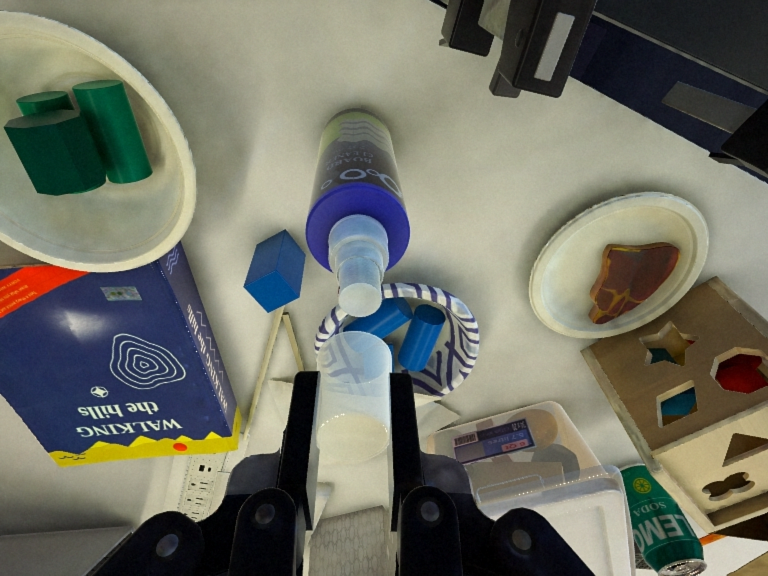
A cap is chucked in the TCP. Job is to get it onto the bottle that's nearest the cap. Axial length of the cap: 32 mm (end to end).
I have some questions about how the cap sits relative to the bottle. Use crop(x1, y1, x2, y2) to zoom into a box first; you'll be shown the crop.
crop(200, 240, 470, 510)
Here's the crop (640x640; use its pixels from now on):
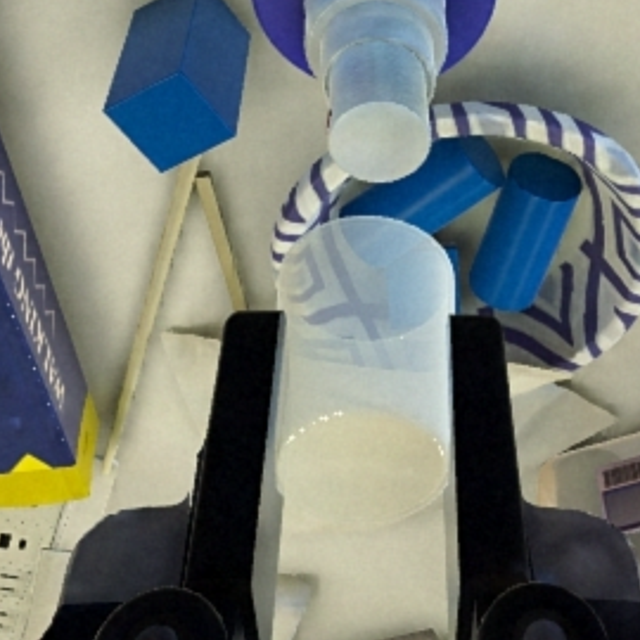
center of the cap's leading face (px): [366, 282]
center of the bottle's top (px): [379, 144]
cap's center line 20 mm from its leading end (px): [363, 394]
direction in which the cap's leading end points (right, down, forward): [-0.04, -0.57, 0.82]

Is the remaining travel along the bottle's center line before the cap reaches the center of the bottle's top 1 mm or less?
no
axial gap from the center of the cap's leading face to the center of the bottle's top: 33 mm
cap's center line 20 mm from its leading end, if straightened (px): [366, 396]
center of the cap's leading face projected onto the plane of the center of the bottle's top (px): [366, 137]

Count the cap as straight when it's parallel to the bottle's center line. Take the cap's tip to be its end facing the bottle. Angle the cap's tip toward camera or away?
toward

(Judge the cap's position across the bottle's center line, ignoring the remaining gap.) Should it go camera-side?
No.

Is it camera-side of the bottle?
Yes.
